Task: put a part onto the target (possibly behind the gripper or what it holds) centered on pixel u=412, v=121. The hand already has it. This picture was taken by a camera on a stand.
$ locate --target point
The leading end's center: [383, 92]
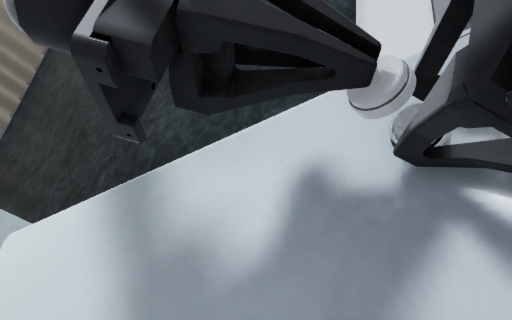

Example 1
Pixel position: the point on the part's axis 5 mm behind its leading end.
[378, 85]
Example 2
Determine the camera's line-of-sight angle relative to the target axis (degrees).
44 degrees
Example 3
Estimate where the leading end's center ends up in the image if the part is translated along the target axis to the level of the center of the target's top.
[409, 124]
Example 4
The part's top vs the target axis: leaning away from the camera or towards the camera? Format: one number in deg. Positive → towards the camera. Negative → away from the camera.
-1
